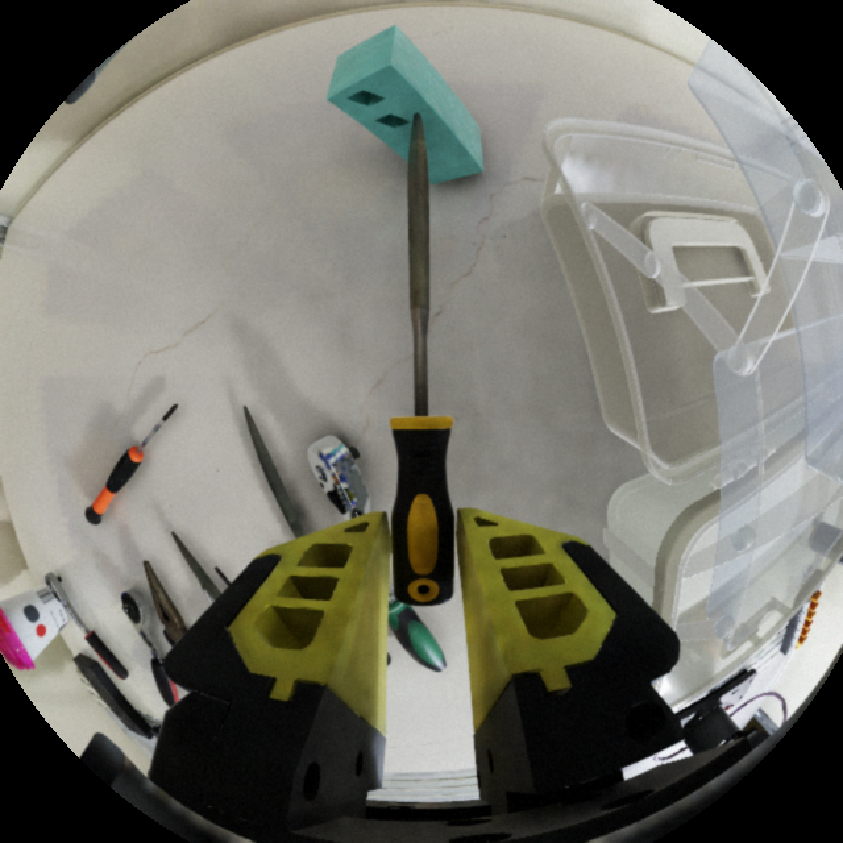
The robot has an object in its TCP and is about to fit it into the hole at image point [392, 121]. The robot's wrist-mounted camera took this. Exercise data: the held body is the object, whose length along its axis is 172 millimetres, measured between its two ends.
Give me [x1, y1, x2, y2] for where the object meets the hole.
[340, 50, 500, 210]
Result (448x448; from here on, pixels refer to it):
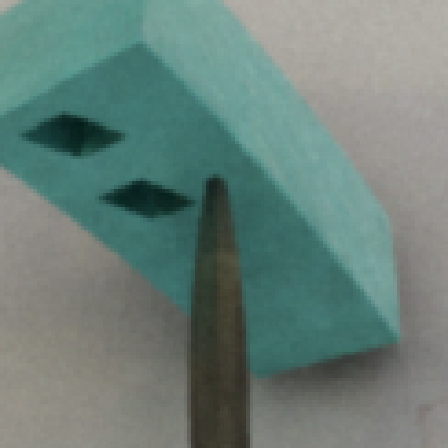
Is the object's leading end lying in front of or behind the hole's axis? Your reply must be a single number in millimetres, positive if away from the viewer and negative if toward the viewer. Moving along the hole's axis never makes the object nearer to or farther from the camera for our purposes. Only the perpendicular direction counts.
-7.6
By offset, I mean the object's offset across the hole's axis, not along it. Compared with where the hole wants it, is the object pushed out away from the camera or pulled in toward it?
Pulled in
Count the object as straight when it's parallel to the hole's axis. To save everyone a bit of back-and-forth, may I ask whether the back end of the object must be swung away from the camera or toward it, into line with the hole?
Away
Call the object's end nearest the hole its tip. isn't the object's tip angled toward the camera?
no
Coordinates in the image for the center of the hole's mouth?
[147, 199]
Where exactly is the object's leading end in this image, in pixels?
[215, 178]
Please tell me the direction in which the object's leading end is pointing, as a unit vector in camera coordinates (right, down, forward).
[-0.01, -1.00, -0.03]
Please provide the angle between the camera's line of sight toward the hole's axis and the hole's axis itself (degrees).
44.2
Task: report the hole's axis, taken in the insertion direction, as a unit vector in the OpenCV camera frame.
[0.01, -0.99, -0.11]
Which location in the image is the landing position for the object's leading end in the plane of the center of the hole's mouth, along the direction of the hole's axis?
[216, 167]
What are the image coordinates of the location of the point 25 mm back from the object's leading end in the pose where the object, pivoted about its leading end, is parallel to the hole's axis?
[213, 302]
